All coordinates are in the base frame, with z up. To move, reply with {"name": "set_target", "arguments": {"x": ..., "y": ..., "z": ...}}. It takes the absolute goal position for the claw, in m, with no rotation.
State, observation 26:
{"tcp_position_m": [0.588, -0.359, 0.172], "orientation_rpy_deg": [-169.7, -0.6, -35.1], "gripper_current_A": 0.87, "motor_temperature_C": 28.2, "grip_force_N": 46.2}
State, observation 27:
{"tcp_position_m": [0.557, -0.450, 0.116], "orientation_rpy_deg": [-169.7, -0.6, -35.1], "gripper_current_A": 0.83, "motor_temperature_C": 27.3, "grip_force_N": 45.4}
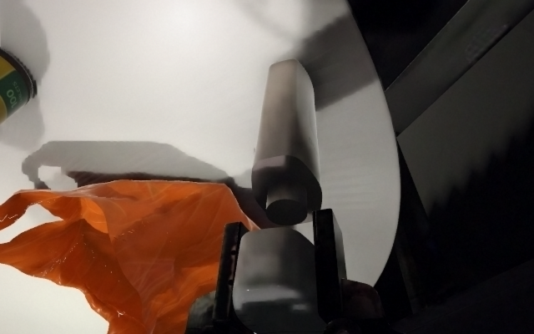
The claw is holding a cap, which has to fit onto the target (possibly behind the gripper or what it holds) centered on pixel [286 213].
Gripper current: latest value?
0.83 A

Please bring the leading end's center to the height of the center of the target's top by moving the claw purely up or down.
{"name": "set_target", "arguments": {"x": 0.557, "y": -0.450, "z": 0.093}}

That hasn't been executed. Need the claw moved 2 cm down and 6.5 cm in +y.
{"name": "set_target", "arguments": {"x": 0.557, "y": -0.385, "z": 0.096}}

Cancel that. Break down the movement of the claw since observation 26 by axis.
[-0.031, -0.091, -0.056]
